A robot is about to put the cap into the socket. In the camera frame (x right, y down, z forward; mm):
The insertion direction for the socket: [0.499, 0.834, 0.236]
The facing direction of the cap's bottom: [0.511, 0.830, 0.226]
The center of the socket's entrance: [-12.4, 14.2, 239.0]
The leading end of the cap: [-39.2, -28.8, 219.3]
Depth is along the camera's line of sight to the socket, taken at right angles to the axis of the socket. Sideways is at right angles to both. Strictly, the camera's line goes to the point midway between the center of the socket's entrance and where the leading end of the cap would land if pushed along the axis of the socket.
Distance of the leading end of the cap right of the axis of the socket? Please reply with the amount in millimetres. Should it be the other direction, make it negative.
-1.5
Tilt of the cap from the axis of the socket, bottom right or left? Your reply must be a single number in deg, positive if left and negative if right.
-1
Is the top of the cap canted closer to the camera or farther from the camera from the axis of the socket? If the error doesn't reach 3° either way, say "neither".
neither
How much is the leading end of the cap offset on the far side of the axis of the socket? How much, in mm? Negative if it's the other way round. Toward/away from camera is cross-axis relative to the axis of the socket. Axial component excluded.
-7.1
